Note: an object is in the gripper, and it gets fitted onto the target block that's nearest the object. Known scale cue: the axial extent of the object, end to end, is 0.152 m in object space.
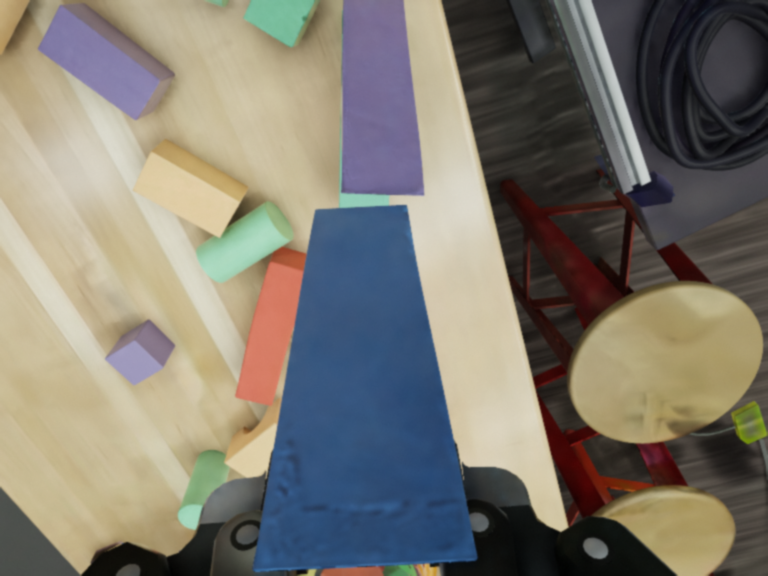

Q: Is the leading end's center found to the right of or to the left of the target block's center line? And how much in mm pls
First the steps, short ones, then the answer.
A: Leading end at (365, 288), target block at (364, 180)
Gap along the axis ≈ 179.6 mm
Pushed straight on, it lands at (364, 169)
Its miss has a component of 0.4 px to the left
Scale that way ≈ 1.41 px/mm
Offset = 0.4 / 1.41 = 0.3 mm
=> left, 0.3 mm
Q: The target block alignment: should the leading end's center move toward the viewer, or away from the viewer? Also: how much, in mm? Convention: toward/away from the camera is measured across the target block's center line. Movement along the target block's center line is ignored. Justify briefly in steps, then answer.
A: Leading end at (365, 288), target block at (364, 180)
Gap along the axis ≈ 179.6 mm
Pushed straight on, it lands at (364, 169)
Its miss has a component of 11.2 px toward the viewer
Scale that way ≈ 1.38 px/mm
Offset = 11.2 / 1.38 = 8.1 mm
=> away, 8.1 mm
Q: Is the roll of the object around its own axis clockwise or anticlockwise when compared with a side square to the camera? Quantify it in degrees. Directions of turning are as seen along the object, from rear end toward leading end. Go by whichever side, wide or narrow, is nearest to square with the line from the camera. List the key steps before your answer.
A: Across its leading end, its midline runs from (322, 290) to (407, 287)
Square to the camera, that would run from (322, 289) to (407, 288)
So it's rolled about 2° anticlockwise
=> anticlockwise, 2°
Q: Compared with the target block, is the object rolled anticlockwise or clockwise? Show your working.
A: Across its leading end, its midline runs from (322, 290) to (407, 287)
Matched to the target block, that would run from (322, 287) to (407, 290)
So it's rolled about 4° anticlockwise
=> anticlockwise
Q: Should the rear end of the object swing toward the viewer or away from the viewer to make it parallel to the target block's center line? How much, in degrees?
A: toward, 1°
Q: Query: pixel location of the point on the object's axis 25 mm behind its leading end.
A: (365, 320)
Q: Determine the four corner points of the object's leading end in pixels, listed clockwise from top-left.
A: (315, 206), (407, 203), (408, 359), (328, 362)
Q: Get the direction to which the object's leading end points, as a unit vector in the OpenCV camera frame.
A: [-0.03, -0.48, 0.87]
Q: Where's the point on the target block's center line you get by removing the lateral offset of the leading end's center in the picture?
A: (365, 305)
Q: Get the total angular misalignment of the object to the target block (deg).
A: 1°
